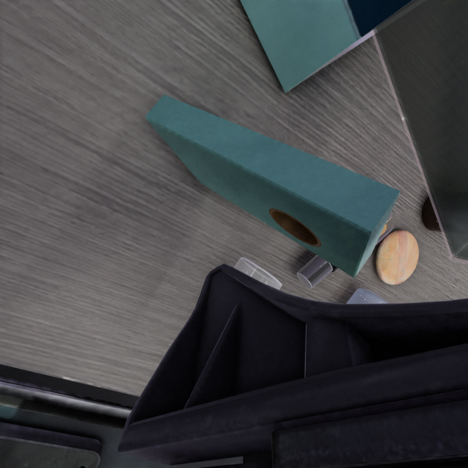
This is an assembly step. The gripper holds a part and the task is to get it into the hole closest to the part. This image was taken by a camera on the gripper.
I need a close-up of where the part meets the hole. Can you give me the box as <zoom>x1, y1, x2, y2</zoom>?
<zoom>230, 210, 340, 320</zoom>
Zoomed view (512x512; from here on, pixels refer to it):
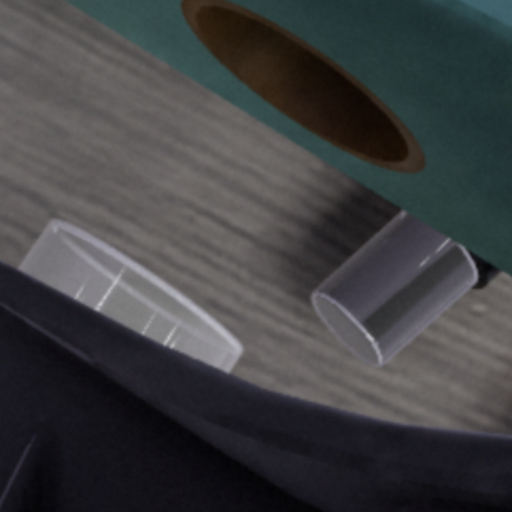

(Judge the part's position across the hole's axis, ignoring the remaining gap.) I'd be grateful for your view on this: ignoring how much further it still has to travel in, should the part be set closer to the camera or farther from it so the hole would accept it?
closer

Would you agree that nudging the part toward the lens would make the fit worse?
No

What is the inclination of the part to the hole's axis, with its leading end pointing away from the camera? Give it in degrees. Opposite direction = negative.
4

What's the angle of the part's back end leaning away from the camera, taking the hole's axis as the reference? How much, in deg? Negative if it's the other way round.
-4

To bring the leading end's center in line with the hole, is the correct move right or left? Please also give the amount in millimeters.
right, 0.3 mm

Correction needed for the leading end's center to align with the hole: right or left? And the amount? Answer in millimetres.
right, 0.3 mm

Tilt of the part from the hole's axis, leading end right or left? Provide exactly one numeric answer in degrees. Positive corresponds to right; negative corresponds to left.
-3
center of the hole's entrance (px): [298, 85]
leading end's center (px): [146, 283]
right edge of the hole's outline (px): [404, 160]
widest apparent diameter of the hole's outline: 258 px
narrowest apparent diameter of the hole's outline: 63 px
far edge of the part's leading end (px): [140, 292]
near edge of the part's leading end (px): [153, 272]
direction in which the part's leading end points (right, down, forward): [0.57, -0.80, 0.16]
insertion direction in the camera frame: [0.61, -0.79, 0.09]
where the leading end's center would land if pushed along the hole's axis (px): [293, 86]
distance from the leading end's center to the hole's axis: 1.7 mm
